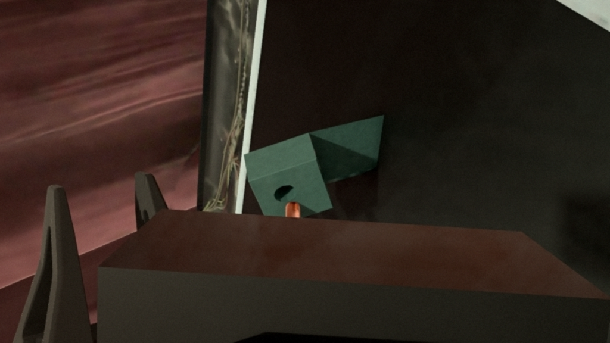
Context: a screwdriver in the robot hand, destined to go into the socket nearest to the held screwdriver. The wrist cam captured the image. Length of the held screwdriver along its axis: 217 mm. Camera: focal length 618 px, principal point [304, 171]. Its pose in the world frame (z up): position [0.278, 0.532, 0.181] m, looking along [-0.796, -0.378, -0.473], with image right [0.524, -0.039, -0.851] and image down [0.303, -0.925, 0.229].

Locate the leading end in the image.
[292, 206]
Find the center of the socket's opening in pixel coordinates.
[285, 193]
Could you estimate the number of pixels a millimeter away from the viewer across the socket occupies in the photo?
1.7
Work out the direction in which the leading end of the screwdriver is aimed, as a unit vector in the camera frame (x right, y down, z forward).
[0.00, -0.63, 0.78]
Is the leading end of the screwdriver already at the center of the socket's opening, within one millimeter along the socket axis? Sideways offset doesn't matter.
yes
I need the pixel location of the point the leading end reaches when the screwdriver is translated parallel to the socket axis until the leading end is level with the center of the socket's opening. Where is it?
[292, 205]
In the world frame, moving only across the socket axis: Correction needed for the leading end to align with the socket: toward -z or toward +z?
+z
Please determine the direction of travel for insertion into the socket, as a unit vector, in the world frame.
[-0.88, 0.31, -0.34]
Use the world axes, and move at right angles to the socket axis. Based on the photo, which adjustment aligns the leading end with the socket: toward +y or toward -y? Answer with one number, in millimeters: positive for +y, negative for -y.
7
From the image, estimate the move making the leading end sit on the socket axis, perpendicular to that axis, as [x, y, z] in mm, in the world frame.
[1.1, 7.2, 3.8]
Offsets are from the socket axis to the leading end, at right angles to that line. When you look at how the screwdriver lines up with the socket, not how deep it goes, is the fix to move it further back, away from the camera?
No
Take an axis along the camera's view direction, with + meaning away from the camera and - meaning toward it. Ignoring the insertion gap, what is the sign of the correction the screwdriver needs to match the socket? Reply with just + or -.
-
